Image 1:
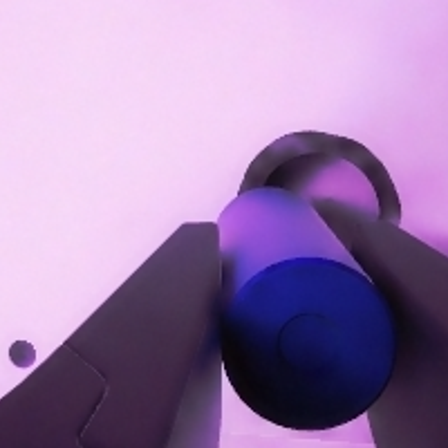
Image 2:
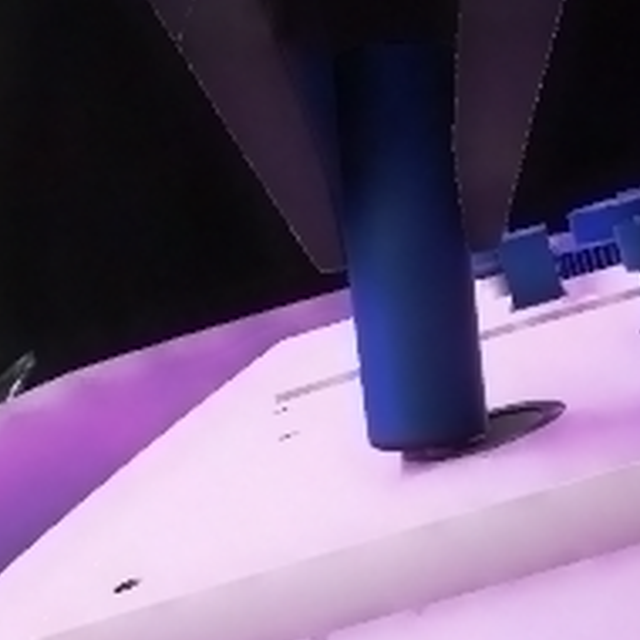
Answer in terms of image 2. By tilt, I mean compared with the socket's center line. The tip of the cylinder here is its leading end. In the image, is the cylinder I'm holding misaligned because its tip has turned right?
No
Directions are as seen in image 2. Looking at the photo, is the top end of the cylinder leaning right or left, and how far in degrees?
Right, 10.9°
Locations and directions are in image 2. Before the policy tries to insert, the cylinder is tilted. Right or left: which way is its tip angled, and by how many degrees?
Left, 10.9 degrees
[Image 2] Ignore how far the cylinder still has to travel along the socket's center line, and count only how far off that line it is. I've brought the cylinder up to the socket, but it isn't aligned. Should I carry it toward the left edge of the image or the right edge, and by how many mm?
The right edge, 7 mm
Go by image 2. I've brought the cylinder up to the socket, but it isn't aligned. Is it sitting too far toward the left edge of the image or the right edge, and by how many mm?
The left edge, 7 mm
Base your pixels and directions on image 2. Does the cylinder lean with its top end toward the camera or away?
away
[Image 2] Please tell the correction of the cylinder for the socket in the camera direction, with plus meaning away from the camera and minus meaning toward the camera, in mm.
+3 mm
